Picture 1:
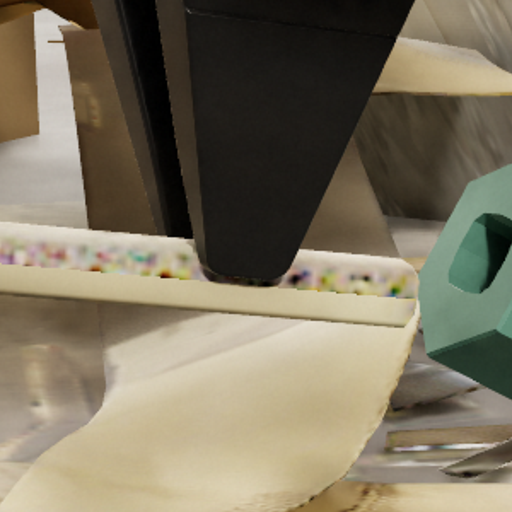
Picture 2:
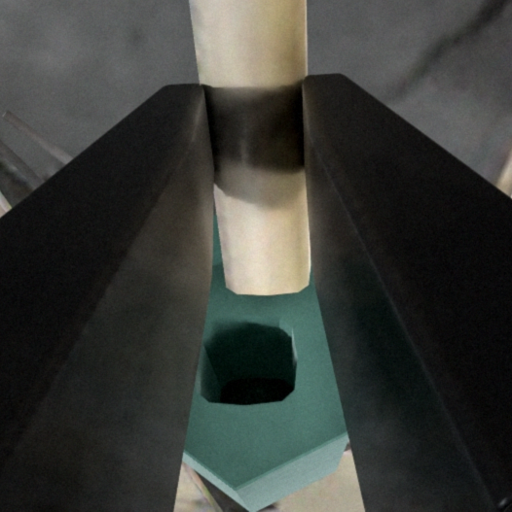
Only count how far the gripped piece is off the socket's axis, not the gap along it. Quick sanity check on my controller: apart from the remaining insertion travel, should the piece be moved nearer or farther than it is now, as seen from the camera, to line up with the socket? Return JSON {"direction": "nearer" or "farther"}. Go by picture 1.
{"direction": "nearer"}
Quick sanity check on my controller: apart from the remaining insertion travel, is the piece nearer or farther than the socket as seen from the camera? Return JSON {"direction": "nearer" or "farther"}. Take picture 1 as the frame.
{"direction": "farther"}
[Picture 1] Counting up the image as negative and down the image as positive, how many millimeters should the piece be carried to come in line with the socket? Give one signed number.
-9 mm
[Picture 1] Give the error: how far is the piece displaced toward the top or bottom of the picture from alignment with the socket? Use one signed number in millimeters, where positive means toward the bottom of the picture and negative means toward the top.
+9 mm
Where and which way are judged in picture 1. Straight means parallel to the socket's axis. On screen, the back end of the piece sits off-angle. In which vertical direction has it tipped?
Down
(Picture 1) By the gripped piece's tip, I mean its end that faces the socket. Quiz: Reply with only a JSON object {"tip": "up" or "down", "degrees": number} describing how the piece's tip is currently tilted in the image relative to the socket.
{"tip": "up", "degrees": 20}
